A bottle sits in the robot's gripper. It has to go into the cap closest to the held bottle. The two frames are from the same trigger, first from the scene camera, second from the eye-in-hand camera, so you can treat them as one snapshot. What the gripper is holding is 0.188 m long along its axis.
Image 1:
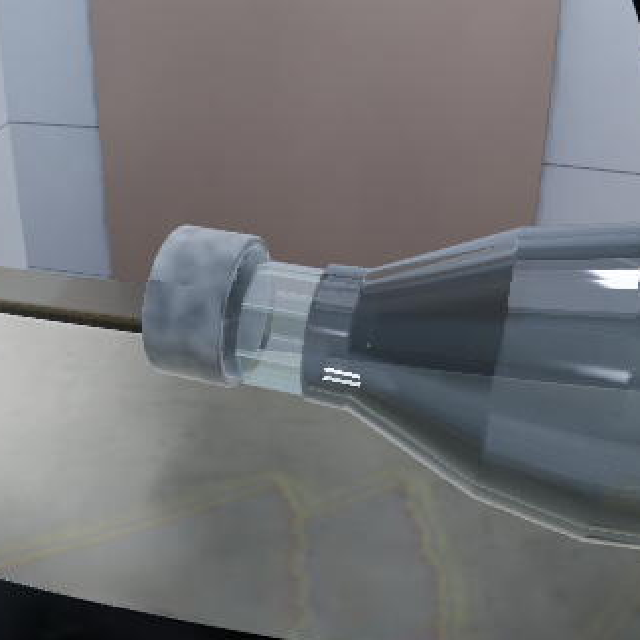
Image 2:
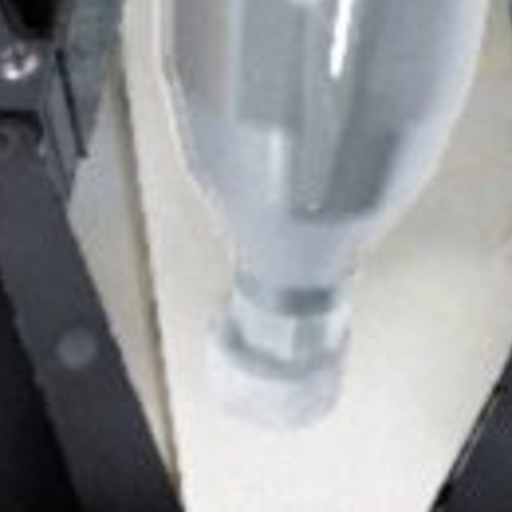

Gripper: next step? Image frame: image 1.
Move the bottle 1 mm toward the top of the picture and 1 mm further from the camera. Then slide it straight in.
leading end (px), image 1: [257, 321]
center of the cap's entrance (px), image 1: [246, 312]
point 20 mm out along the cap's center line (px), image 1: [350, 331]
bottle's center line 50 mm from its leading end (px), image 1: [527, 367]
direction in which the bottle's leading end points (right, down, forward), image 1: [-0.93, -0.14, 0.33]
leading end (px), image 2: [290, 315]
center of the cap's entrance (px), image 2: [280, 325]
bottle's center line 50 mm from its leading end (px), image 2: [308, 114]
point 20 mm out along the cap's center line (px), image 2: [287, 251]
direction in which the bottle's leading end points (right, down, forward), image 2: [-0.07, 0.88, 0.47]
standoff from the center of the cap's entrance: 3 mm
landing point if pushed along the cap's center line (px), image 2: [289, 325]
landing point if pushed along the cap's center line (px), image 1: [243, 318]
